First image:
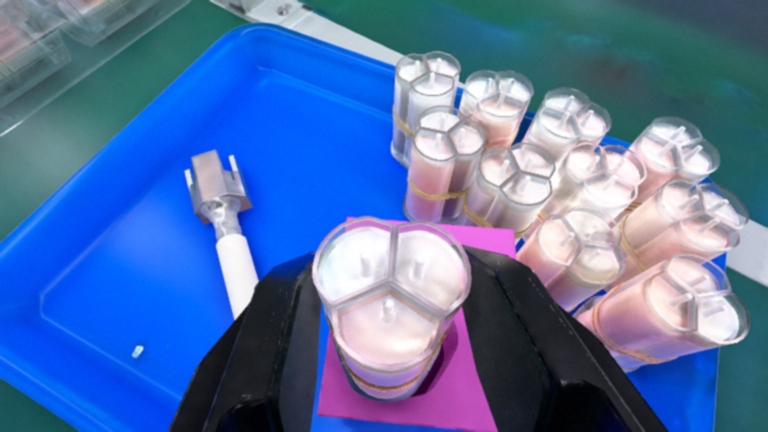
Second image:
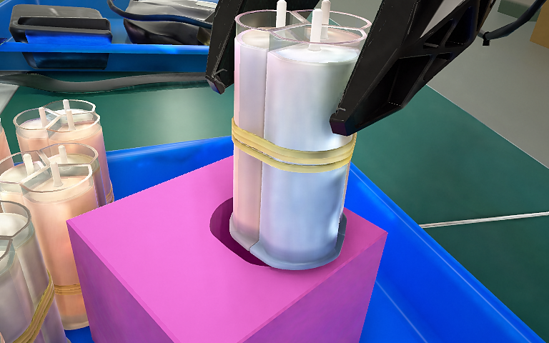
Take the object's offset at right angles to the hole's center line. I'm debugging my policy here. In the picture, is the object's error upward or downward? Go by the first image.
Downward
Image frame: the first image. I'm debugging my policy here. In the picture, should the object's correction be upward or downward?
Upward
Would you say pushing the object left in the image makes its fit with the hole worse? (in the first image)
Yes
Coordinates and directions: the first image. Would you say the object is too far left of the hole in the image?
Yes
